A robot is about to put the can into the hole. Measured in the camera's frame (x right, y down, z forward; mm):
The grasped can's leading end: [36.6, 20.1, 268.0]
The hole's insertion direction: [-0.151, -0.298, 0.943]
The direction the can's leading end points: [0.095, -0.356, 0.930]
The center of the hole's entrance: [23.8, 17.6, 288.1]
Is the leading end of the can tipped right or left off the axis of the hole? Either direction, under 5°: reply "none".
right
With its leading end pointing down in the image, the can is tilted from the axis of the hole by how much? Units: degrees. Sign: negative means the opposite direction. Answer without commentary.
-3
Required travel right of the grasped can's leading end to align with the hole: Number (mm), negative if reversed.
-9.7
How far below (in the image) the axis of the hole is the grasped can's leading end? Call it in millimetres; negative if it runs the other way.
-3.7
